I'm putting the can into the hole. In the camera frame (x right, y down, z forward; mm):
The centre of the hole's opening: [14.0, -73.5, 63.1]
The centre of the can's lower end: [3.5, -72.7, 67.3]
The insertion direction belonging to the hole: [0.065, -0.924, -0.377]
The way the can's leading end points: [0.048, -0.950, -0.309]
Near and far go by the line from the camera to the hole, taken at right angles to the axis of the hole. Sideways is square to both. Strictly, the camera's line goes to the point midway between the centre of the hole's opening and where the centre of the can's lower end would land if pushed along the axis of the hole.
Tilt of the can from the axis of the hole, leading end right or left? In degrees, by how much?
1 deg left
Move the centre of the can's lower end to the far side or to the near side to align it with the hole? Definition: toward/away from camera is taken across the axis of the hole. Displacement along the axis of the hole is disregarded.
near side
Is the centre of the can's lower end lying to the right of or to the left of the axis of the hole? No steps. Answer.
left
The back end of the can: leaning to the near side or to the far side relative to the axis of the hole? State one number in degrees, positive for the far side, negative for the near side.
-4
